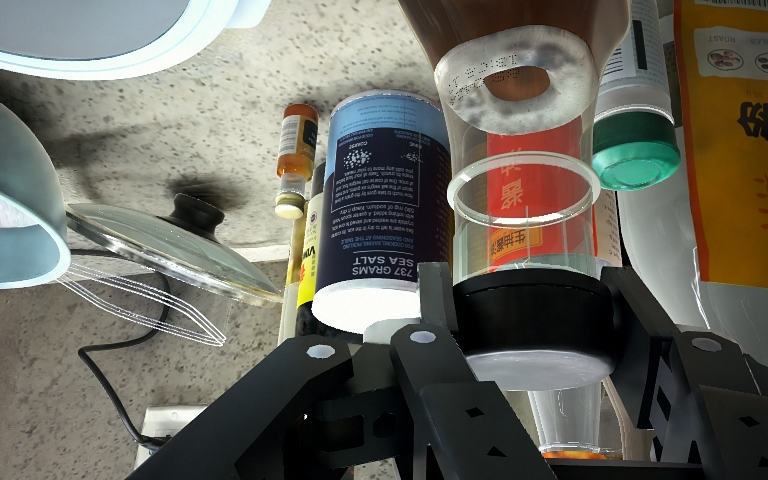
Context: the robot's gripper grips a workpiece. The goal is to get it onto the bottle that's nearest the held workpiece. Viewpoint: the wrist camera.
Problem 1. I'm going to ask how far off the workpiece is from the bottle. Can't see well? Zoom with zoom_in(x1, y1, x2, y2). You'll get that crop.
zoom_in(410, 180, 710, 480)
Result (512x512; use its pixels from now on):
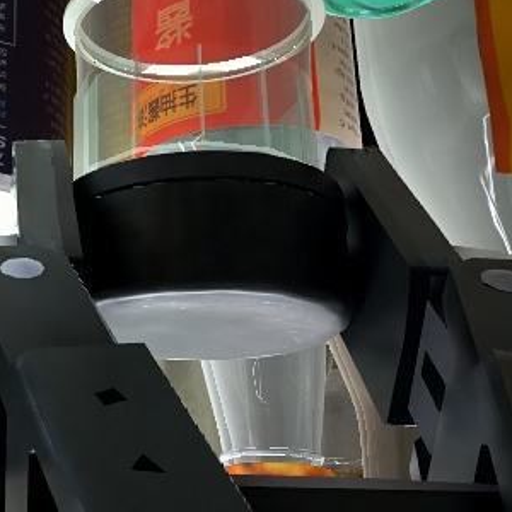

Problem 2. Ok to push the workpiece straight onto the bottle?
Yes. It's lined up and straight, so slide it straight on.
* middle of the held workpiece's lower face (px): [196, 203]
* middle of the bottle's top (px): [195, 189]
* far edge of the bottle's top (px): [197, 230]
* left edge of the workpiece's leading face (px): [56, 208]
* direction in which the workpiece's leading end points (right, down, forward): [0.04, -0.90, 0.44]
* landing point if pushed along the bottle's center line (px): [196, 189]
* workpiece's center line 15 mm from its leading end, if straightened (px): [200, 306]
